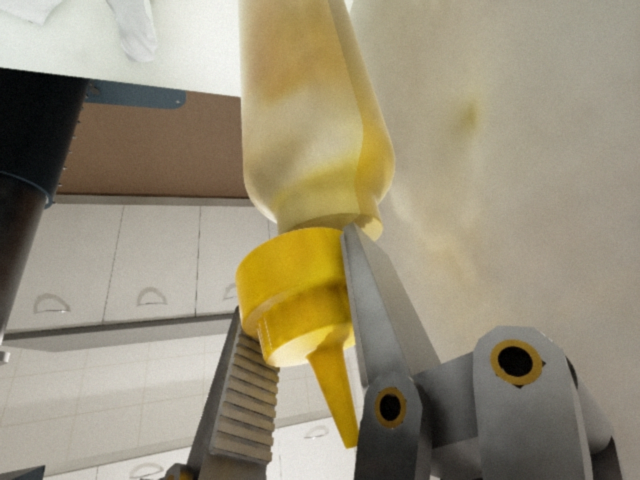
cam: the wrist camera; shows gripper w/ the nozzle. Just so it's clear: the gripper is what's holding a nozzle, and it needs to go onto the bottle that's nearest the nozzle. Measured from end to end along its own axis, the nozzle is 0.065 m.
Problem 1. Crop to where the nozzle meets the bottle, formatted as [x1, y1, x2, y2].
[40, 100, 420, 480]
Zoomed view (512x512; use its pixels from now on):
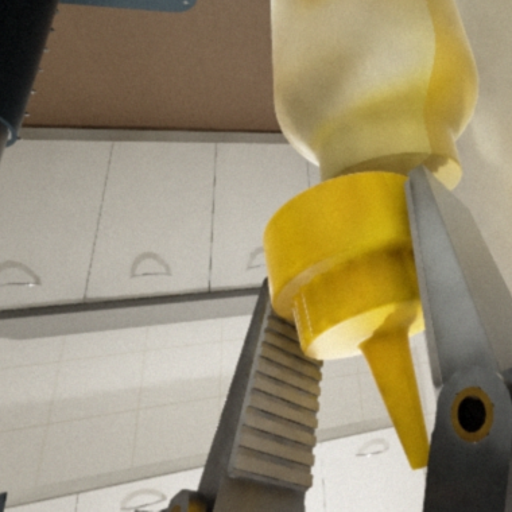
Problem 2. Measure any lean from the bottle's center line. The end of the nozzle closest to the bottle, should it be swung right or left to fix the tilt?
It should be swung right.
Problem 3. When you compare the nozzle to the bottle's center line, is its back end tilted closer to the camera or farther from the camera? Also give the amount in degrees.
closer, 10 deg
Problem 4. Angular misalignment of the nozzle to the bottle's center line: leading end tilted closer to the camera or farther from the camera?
farther
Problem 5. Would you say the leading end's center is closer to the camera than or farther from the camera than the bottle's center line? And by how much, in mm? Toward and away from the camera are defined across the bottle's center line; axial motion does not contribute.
closer, 6.1 mm
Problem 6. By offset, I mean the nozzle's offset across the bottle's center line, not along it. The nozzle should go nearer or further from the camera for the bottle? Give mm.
Further, 6.1 mm.
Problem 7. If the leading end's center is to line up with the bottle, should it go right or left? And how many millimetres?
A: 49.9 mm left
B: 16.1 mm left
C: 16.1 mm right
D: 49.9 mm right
C
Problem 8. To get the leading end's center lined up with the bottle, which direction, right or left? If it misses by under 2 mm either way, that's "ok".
right
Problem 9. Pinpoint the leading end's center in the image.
(349, 226)
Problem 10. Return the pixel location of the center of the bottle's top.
(392, 189)
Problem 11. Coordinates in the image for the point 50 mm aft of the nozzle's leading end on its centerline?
(401, 395)
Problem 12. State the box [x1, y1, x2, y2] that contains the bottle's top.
[321, 152, 463, 215]
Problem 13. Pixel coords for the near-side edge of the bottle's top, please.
(392, 154)
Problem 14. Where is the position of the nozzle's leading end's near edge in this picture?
(333, 177)
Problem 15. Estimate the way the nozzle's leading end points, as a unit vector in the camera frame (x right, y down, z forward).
[-0.30, -0.78, 0.56]
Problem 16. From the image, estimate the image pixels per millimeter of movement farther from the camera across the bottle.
1.2
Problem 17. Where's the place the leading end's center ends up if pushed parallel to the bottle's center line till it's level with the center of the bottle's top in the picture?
(345, 188)
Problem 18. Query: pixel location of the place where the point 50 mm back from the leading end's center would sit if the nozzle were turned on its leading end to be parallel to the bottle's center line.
(369, 403)
